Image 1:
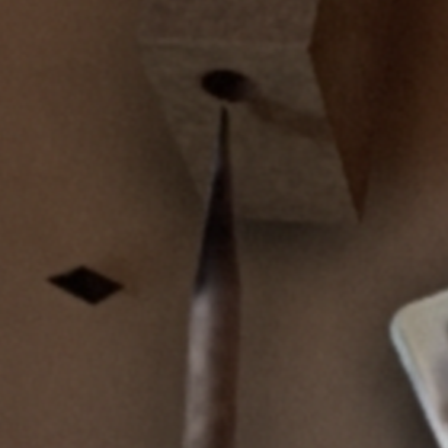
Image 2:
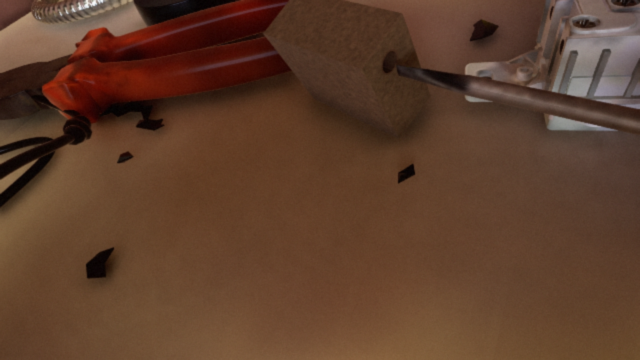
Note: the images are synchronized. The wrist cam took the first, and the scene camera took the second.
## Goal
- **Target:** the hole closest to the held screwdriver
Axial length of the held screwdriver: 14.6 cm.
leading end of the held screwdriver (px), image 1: (225, 115)
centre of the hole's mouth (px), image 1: (229, 86)
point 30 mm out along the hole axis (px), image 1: (164, 364)
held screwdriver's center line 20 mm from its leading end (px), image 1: (216, 300)
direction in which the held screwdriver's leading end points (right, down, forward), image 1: [-0.03, -0.79, 0.61]
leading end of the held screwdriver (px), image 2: (397, 70)
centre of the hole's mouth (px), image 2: (389, 62)
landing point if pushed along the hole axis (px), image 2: (391, 67)
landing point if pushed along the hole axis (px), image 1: (229, 96)
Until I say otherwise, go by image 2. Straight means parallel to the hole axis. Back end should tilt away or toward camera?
toward
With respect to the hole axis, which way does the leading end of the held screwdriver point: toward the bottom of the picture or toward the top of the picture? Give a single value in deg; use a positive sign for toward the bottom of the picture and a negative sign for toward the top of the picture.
6
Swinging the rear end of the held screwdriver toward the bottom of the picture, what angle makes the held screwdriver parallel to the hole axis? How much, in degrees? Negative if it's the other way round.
6
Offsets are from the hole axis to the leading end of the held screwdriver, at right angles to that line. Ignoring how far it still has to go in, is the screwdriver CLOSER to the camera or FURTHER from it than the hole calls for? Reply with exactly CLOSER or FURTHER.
FURTHER
